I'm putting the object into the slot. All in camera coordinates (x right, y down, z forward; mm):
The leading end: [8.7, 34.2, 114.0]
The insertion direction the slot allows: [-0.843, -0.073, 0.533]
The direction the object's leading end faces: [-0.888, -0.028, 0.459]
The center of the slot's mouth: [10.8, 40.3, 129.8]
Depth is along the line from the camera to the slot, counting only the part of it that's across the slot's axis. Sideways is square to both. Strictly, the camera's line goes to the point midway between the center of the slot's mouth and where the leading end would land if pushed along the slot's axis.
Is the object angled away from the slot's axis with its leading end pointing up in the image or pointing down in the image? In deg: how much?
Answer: 4° down
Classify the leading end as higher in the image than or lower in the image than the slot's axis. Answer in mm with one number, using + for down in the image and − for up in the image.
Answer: -1.0
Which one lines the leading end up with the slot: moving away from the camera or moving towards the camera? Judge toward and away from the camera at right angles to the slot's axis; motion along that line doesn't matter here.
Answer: Away
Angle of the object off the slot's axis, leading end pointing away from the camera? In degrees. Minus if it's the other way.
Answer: -4
